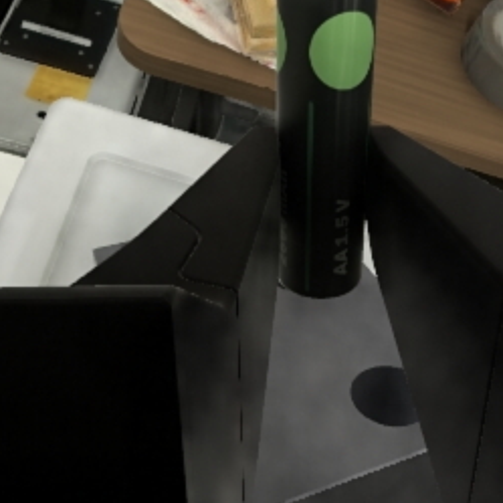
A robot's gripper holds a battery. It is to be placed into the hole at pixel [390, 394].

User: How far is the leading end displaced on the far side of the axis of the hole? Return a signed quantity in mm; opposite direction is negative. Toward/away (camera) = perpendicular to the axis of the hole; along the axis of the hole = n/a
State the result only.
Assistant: -6.6
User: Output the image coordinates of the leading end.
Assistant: (318, 274)
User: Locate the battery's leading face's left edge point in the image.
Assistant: (276, 270)
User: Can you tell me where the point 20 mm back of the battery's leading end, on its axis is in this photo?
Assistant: (321, 167)
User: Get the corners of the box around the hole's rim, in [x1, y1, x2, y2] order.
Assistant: [350, 366, 431, 426]
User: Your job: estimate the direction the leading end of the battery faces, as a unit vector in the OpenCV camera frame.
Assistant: [0.01, 0.93, 0.37]
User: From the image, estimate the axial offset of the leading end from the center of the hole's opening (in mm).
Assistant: 30.4
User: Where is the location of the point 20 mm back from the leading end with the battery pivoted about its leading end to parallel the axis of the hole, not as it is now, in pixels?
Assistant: (321, 167)
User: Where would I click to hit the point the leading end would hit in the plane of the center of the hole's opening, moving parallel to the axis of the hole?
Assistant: (315, 413)
